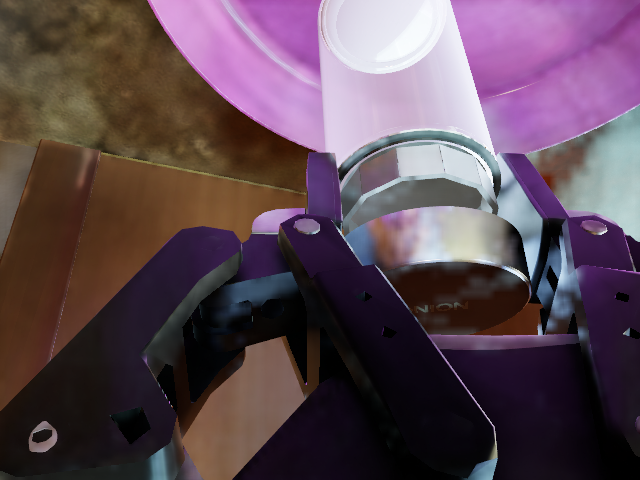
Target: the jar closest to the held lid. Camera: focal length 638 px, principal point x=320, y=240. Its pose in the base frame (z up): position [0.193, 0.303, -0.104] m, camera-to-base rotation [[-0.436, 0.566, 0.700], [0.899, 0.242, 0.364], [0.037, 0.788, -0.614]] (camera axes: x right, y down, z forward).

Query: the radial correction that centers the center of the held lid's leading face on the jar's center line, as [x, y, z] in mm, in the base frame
[0.3, 0.1, 0.0]

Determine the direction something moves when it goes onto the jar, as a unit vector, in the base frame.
[0.00, 0.00, -1.00]

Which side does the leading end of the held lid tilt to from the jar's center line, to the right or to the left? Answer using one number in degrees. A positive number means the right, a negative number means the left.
2.6

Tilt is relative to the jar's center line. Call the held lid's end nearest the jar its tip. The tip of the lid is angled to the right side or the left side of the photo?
It is angled to the right side.

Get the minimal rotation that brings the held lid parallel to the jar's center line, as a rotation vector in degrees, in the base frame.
[3, -7, 0]

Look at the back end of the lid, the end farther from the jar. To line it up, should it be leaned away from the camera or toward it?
Toward it

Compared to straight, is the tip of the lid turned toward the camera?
Yes
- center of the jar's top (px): x=420, y=227
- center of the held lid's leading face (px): x=425, y=256
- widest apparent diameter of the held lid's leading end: 191 px
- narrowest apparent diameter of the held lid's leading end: 89 px
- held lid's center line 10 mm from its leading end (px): x=430, y=296
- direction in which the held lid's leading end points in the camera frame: [-0.02, -0.86, 0.50]
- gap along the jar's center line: 9 mm
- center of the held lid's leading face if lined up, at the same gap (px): x=425, y=257
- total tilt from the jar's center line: 7.9 degrees
